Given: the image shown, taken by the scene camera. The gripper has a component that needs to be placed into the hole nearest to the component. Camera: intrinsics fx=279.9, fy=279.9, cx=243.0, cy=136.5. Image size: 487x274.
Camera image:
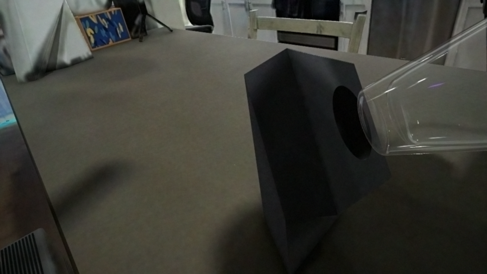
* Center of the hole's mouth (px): (353, 122)
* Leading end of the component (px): (373, 121)
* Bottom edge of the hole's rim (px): (366, 159)
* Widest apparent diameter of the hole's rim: 78 px
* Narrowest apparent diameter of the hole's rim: 31 px
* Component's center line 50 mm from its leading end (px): (456, 97)
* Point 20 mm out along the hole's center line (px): (380, 113)
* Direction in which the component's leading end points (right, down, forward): [-0.68, 0.26, 0.69]
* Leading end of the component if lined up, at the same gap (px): (371, 116)
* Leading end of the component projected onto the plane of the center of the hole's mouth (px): (355, 127)

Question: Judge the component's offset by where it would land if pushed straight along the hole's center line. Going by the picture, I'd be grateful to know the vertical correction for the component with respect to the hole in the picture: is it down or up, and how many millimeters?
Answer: Up, 4.2 mm

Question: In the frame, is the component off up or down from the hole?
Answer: down
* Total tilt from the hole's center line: 1°
